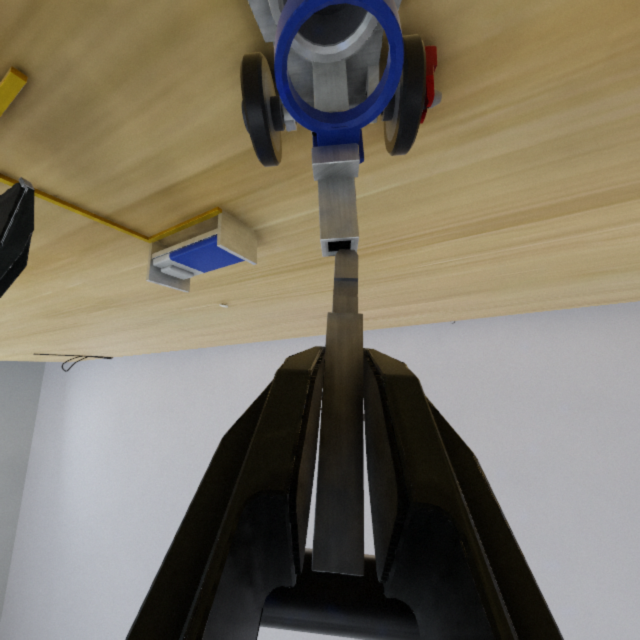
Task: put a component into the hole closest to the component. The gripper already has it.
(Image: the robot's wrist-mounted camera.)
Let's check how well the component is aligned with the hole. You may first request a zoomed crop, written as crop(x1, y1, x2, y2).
crop(280, 200, 410, 330)
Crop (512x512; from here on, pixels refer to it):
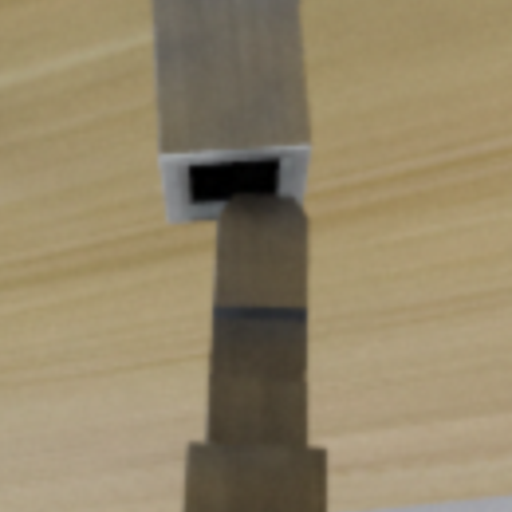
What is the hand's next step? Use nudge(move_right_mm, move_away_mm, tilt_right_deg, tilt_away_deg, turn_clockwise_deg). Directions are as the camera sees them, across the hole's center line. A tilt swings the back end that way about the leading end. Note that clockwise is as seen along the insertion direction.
nudge(-2.7, -0.3, 4, 15, -1)
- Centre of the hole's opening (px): [234, 188]
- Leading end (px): [262, 213]
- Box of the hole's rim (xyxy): [183, 160, 286, 213]
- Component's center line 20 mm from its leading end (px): [257, 377]
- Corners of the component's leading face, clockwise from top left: [227, 188], [299, 190], [294, 237], [226, 235]
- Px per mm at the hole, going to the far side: 4.5
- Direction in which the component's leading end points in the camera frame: [0.07, -0.89, 0.45]
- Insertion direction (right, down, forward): [-0.04, -0.98, 0.21]
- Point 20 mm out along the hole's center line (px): [245, 371]
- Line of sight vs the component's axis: 49°
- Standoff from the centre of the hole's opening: 2.9 mm
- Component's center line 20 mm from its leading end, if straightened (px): [274, 398]
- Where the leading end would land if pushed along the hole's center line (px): [260, 187]
